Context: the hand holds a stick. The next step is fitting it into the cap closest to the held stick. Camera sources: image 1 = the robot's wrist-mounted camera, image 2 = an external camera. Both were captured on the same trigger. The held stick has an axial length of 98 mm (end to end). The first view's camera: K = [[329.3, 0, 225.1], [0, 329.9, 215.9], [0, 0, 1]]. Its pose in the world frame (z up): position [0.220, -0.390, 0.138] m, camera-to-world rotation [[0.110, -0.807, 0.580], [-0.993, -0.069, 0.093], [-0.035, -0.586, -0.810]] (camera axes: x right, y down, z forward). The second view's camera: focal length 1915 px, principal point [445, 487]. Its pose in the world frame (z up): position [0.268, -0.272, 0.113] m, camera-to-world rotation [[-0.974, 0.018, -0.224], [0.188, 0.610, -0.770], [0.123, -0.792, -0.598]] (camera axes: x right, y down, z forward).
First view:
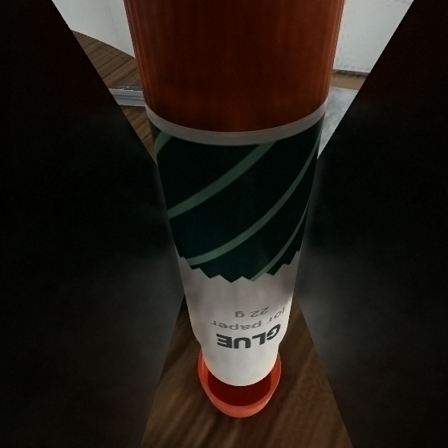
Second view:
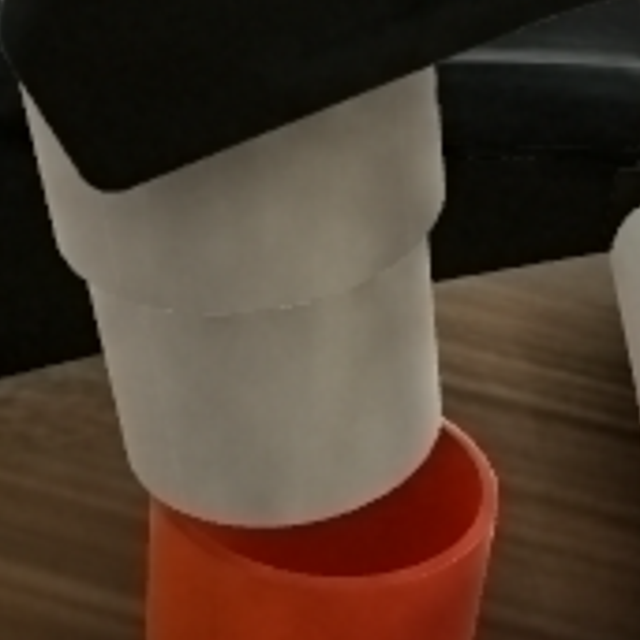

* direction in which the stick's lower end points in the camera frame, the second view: [0.06, 0.76, 0.65]
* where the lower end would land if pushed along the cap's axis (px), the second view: [278, 478]
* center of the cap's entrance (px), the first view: [239, 362]
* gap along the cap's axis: 5.3 mm
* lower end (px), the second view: [283, 422]
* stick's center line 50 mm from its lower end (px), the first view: [237, 235]
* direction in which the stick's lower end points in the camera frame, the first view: [0.04, 0.73, 0.68]
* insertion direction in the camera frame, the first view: [0.04, 0.59, 0.81]
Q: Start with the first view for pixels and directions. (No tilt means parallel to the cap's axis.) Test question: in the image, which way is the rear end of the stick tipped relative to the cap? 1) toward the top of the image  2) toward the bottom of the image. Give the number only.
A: 1
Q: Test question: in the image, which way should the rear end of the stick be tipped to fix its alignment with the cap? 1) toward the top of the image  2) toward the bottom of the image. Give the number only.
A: 2
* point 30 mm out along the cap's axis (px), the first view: [238, 335]
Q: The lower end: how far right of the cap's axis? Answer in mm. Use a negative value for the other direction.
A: 0.2
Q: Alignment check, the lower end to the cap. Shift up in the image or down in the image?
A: down
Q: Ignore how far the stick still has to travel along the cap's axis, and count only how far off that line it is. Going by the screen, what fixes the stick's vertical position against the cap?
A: Bring it lower
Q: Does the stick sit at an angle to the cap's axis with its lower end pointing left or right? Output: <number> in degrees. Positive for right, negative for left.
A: 0
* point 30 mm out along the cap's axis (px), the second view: [365, 123]
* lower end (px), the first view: [239, 346]
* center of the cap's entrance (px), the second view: [326, 476]
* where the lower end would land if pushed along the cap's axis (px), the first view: [239, 350]
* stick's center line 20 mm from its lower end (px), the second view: [248, 193]
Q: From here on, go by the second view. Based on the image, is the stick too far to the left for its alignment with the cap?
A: Yes
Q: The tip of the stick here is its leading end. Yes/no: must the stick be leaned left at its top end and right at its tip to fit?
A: no
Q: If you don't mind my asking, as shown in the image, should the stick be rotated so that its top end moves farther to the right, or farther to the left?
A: Its top end should move 11° farther to the right.
